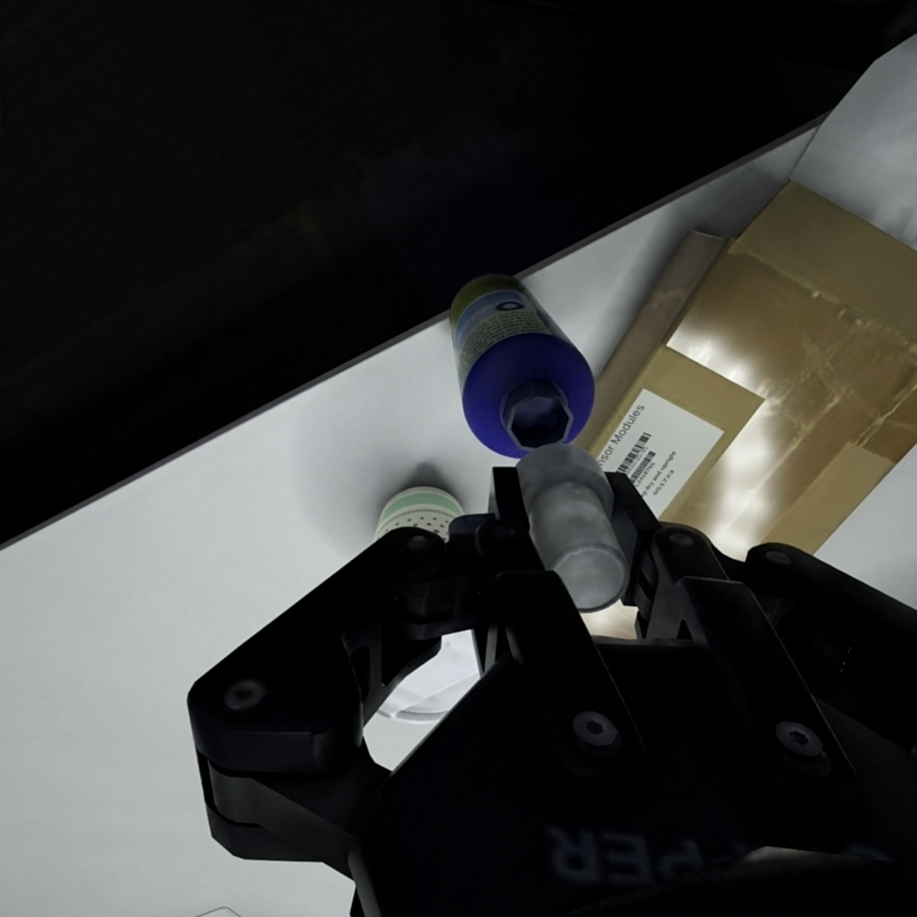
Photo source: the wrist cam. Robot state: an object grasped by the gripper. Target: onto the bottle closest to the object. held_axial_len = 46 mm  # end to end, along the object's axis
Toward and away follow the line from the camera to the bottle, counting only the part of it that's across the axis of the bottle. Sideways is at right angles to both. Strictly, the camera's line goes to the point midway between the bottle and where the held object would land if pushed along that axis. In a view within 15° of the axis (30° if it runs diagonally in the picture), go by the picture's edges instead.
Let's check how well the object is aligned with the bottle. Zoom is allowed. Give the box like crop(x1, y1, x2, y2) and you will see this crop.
crop(390, 290, 700, 600)
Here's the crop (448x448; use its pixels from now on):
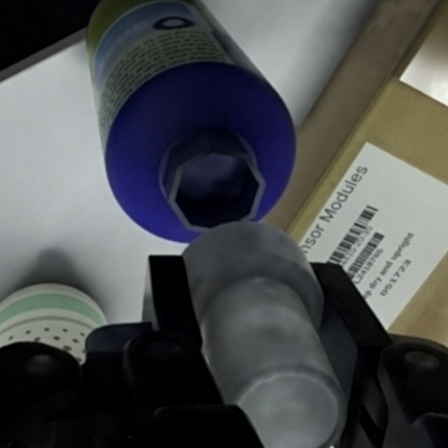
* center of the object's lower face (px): (240,285)
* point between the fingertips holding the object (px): (237,298)
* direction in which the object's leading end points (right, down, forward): [-0.01, -0.41, 0.91]
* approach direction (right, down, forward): [-0.06, -0.46, 0.89]
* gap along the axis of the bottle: 33.7 mm
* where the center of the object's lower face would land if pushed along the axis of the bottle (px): (210,214)
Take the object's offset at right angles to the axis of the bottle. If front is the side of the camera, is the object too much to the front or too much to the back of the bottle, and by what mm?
Too much to the back, 4.6 mm.
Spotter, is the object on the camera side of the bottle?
No
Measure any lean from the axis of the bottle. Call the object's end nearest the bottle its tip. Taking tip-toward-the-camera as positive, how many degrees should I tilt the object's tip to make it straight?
4.4 degrees
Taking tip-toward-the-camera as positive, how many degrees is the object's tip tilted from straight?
-4.4 degrees
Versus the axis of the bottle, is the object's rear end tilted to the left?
yes
